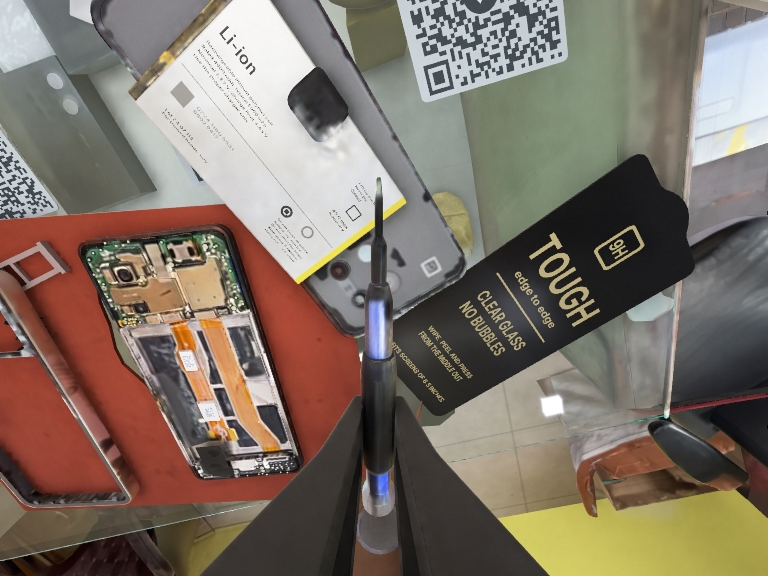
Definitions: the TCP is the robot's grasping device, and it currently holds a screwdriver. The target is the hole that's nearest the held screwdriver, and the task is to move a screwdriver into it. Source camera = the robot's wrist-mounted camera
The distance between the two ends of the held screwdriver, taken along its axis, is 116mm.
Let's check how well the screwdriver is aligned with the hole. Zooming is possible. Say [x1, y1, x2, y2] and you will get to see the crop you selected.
[290, 380, 480, 570]
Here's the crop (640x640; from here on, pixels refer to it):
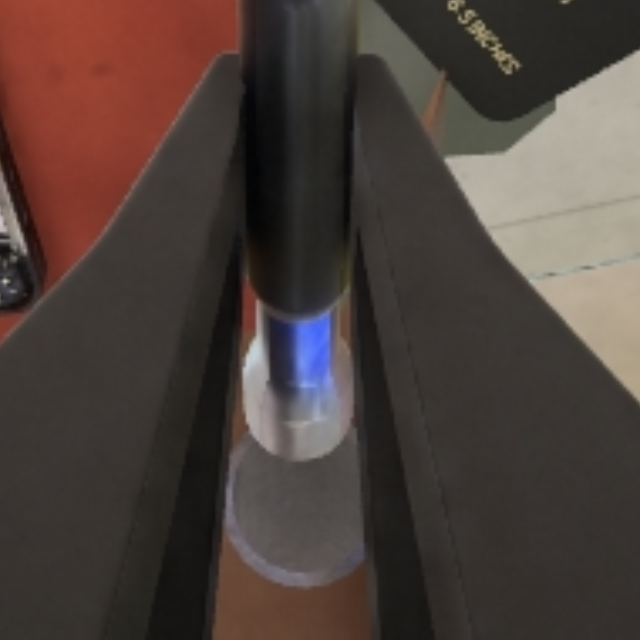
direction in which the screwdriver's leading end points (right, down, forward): [0.00, 0.92, 0.39]
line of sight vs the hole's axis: 29°
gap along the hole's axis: 12 mm
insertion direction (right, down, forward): [0.00, 0.92, 0.39]
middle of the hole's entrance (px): (303, 491)
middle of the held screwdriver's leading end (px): (299, 406)
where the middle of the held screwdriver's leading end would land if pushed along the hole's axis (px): (299, 474)

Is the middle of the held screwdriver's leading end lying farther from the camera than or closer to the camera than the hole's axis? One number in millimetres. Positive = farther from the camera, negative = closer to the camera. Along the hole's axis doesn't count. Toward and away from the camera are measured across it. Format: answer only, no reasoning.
2
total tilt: 0°
